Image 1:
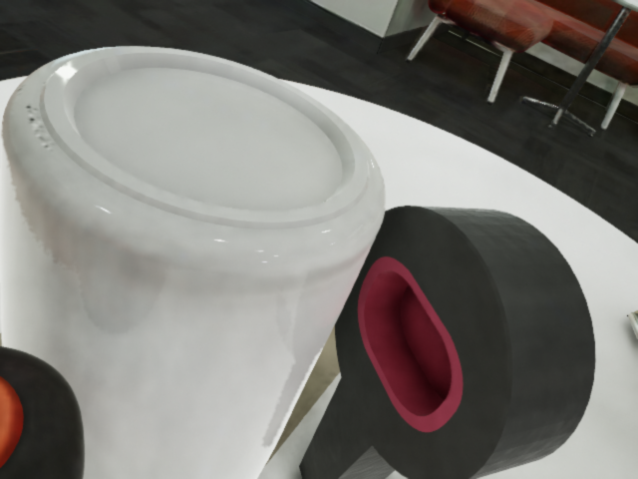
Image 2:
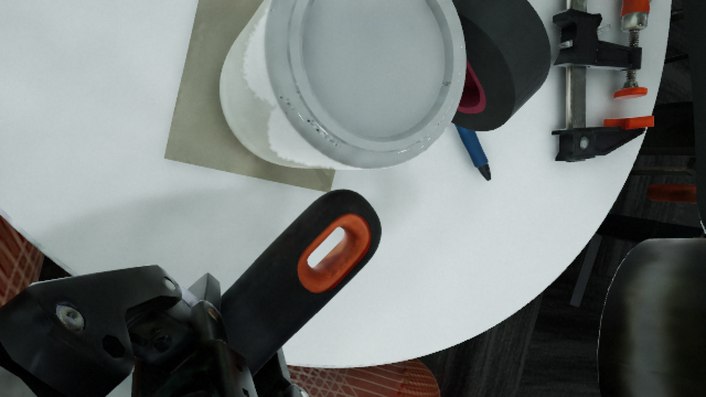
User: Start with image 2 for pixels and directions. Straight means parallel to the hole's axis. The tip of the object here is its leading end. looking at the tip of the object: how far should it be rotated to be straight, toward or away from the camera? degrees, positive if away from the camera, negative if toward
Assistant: +4°

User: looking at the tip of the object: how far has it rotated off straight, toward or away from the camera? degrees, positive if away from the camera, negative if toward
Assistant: -4°

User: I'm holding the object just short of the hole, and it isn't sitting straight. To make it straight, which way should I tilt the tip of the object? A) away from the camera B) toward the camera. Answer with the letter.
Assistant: A

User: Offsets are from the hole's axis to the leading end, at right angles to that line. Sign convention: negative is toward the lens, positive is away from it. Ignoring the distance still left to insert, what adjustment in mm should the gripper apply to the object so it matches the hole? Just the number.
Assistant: 0.9

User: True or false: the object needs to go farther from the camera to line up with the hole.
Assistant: True

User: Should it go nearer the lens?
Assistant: No

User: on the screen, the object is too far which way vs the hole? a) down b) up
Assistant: a
